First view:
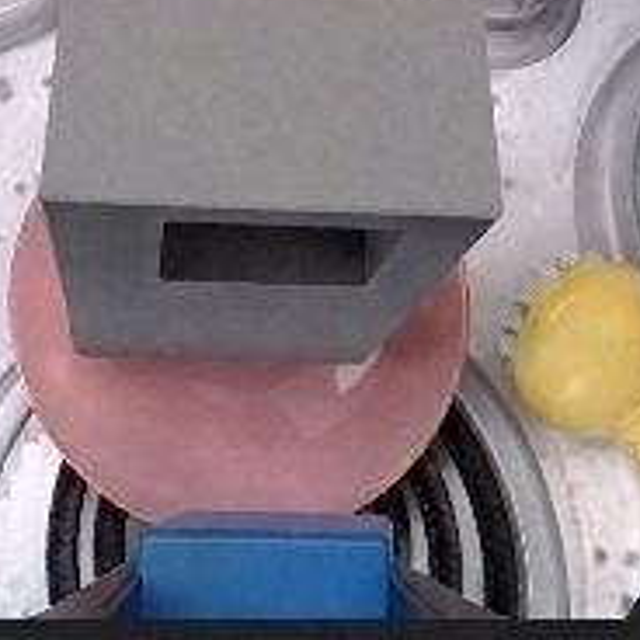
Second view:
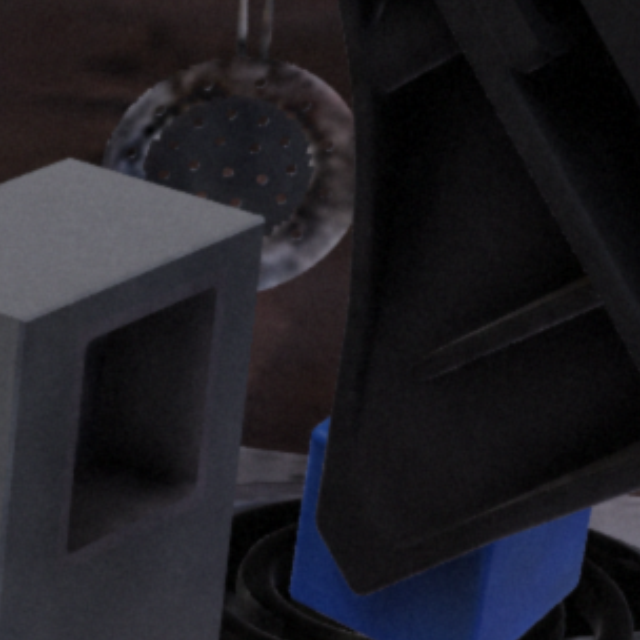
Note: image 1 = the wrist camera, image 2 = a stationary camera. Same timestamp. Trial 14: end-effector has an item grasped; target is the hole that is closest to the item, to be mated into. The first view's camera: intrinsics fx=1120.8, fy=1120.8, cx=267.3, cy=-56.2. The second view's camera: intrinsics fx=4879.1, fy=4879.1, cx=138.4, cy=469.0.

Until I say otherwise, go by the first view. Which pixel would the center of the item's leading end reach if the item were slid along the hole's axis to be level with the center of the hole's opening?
(275, 250)

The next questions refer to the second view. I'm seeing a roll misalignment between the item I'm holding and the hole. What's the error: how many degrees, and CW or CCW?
12° CCW

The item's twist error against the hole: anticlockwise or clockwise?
The twist error is anticlockwise.

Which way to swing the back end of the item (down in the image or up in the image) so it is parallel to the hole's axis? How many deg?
7° up

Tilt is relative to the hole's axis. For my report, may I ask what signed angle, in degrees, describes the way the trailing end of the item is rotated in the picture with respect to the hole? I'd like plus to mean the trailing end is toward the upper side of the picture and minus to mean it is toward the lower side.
-7°

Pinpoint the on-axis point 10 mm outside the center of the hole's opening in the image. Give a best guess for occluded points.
(201, 438)

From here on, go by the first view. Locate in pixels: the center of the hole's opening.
(273, 256)

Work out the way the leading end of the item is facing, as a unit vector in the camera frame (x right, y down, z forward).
[0.01, -0.92, 0.38]

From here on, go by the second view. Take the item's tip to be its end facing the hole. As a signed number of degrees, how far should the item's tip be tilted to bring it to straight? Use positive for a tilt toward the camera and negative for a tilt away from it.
-4°

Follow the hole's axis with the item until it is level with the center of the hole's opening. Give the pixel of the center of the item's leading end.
(144, 395)

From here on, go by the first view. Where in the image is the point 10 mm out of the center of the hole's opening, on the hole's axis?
(272, 326)

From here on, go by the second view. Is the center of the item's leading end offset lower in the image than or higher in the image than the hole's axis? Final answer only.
Higher

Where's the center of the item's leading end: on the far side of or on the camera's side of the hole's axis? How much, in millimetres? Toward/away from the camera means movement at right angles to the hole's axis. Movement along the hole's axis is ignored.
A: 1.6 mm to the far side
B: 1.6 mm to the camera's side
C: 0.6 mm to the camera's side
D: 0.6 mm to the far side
B

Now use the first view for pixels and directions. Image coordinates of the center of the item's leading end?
(274, 520)

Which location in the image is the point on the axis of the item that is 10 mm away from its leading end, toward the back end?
(273, 609)

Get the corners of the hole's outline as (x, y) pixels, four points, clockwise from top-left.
(163, 220), (405, 229), (364, 286), (158, 280)

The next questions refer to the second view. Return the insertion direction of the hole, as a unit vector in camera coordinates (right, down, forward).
[-0.83, -0.28, 0.49]

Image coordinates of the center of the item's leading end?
(357, 465)

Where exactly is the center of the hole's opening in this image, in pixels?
(142, 419)

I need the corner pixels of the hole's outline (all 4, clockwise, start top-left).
(86, 341), (217, 284), (195, 492), (65, 556)

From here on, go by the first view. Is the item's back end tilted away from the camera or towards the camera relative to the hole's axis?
Away

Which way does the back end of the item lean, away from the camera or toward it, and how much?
Away from the camera, 8 degrees.
